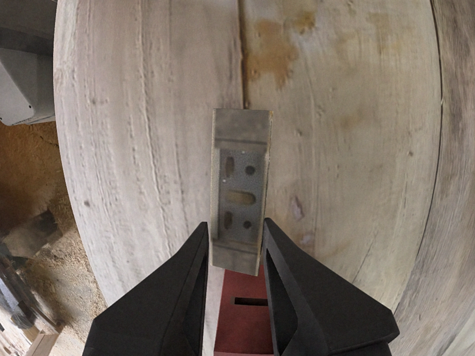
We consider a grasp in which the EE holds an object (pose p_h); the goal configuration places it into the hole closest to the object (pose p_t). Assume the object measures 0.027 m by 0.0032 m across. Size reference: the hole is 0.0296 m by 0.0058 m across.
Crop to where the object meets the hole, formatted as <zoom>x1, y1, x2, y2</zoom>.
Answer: <zoom>110, 76, 390, 356</zoom>
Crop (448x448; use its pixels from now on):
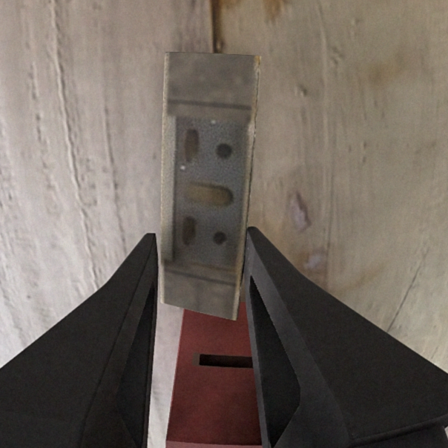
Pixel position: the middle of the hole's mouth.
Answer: (242, 362)
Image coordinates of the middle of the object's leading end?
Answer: (198, 309)
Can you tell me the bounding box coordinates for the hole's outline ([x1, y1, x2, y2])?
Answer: [198, 353, 285, 368]
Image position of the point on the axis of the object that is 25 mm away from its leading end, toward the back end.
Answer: (202, 245)
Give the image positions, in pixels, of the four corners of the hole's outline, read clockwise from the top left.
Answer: (199, 353), (283, 357), (285, 368), (198, 365)
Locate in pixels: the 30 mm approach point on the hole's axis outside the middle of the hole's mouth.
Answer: (255, 293)
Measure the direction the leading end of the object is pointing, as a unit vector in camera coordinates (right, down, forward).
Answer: [-0.05, 0.97, 0.26]
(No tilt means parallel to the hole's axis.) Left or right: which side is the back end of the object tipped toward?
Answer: Left
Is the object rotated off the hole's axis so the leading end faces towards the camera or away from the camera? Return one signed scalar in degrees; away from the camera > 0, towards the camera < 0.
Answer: -1
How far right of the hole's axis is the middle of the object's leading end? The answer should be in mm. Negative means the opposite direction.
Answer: -17
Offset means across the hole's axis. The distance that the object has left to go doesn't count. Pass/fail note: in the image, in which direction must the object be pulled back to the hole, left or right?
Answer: Right
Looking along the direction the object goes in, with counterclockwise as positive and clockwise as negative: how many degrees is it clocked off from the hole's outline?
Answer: -16°
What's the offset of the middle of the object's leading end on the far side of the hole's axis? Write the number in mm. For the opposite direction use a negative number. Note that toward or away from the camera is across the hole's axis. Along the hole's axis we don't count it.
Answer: +7
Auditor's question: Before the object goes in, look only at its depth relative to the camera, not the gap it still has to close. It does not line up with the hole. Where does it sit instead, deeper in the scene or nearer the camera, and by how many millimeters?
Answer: Deeper in the scene, 7 mm
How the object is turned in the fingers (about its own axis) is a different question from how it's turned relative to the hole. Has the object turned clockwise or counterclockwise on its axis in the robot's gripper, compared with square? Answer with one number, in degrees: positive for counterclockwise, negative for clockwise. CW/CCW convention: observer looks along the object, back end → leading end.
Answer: -20
